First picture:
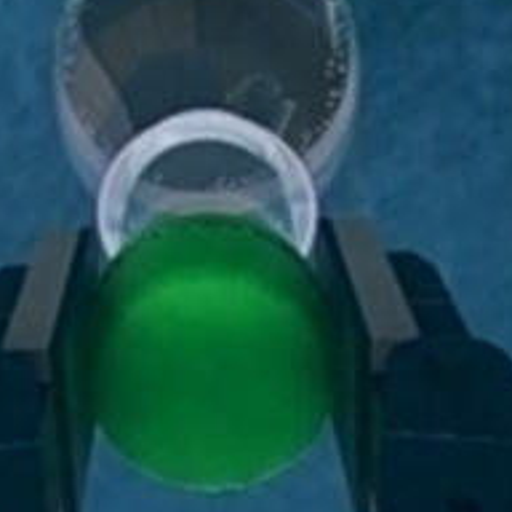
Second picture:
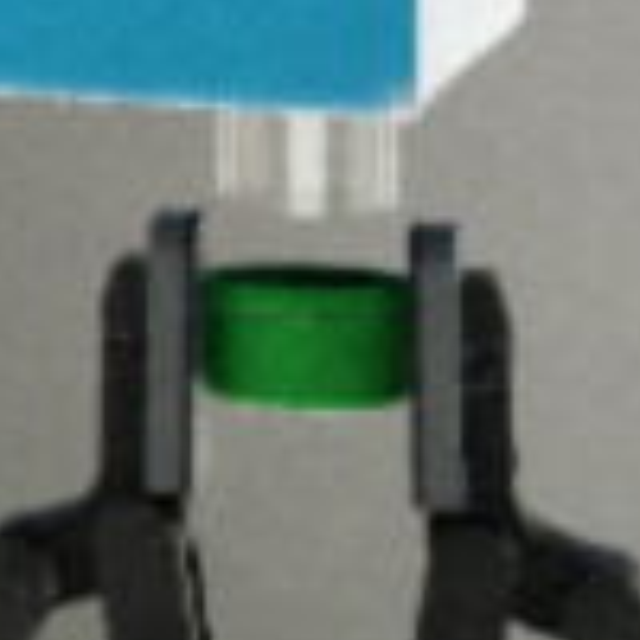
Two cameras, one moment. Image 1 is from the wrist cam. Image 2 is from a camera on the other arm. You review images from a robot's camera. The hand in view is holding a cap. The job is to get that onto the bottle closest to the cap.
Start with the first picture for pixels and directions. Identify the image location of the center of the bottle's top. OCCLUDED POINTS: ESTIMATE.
x=207, y=269

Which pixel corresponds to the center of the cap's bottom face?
x=208, y=321

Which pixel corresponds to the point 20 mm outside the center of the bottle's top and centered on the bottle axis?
x=208, y=347

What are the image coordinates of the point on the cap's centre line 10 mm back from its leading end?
x=209, y=358

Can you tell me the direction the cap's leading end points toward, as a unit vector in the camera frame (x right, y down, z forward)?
[0.03, -0.32, 0.95]

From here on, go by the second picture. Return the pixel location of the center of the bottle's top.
x=306, y=200

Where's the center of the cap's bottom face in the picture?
x=306, y=276

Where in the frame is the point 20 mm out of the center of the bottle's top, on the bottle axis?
x=306, y=342

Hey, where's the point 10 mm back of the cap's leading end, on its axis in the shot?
x=307, y=348

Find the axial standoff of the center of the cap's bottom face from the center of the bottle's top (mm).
11.1

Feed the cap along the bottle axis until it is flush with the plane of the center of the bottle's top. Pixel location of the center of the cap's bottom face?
x=306, y=198

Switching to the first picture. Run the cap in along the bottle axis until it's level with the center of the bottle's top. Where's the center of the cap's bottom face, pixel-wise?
x=207, y=280

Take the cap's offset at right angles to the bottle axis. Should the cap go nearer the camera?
Yes

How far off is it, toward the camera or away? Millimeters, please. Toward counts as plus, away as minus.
-1.6 mm

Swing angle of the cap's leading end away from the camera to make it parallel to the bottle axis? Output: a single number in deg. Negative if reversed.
-4

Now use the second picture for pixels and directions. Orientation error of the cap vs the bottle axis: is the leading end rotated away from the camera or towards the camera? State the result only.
away

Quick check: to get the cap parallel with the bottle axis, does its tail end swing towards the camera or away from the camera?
away

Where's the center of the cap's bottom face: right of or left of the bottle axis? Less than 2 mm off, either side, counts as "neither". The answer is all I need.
neither
